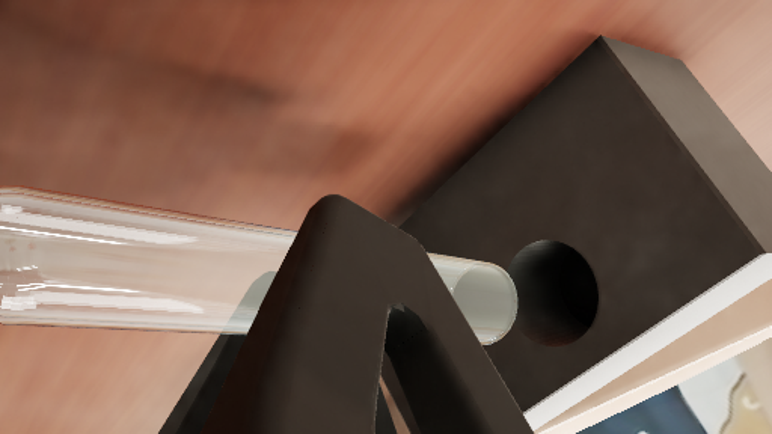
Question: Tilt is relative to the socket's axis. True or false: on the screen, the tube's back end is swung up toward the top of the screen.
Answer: True
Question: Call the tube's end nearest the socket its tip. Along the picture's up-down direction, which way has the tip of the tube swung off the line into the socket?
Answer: Downward
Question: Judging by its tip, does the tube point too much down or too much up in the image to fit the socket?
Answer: down
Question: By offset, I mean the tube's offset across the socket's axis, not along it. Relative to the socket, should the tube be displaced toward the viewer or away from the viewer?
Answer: Toward the viewer
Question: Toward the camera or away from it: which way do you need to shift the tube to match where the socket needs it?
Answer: Toward
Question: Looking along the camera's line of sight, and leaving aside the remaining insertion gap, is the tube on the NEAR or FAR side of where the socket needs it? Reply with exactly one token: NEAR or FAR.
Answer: FAR
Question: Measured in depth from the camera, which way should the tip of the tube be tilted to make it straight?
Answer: Toward the camera
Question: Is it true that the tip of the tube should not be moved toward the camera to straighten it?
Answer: No
